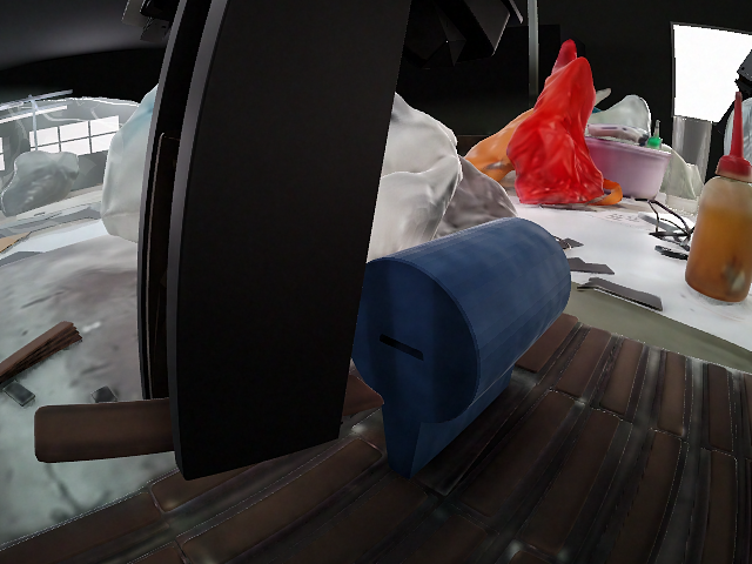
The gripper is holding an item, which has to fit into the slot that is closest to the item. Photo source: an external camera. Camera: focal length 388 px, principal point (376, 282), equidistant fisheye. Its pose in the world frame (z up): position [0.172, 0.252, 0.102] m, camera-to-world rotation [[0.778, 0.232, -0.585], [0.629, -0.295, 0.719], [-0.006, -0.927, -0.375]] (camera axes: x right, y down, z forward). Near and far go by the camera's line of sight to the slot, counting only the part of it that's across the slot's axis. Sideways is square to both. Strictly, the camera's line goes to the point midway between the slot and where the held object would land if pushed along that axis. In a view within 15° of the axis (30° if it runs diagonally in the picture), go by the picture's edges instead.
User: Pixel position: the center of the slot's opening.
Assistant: (400, 346)
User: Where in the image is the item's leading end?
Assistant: (368, 386)
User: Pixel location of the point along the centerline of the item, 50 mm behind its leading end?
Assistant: (124, 425)
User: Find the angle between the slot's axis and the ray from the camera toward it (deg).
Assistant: 49°
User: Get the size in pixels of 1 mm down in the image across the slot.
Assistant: 4.3
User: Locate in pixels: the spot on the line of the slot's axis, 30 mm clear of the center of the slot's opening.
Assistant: (295, 405)
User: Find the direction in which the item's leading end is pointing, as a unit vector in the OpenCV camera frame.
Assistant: [0.71, 0.03, 0.70]
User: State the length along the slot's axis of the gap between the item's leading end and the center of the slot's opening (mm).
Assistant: 12.3 mm
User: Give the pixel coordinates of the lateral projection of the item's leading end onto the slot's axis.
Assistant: (362, 368)
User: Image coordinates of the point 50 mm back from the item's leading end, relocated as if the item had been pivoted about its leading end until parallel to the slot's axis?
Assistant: (151, 505)
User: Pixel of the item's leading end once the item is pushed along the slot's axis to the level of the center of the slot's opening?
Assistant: (405, 363)
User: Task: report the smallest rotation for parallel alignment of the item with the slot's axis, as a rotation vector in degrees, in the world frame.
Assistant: [17, -2, 4]
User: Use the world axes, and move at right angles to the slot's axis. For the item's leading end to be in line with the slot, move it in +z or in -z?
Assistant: +z
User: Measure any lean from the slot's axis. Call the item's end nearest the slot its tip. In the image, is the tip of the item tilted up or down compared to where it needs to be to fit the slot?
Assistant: down
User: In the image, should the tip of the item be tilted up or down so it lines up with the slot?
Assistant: up
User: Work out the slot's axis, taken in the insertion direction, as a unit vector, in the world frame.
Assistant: [0.09, 1.00, 0.00]
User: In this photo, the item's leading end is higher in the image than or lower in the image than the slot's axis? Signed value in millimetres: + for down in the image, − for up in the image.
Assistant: 4.1
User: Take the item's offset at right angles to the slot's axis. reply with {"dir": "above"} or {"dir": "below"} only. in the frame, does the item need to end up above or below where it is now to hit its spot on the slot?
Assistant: {"dir": "above"}
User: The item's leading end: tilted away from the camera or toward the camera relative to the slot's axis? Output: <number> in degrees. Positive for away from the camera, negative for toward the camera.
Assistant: 10
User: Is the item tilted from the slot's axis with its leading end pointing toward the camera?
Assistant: no
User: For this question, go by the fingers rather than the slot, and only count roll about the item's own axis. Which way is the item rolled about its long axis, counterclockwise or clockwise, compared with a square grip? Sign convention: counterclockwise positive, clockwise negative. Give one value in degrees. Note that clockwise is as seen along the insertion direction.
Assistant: -9
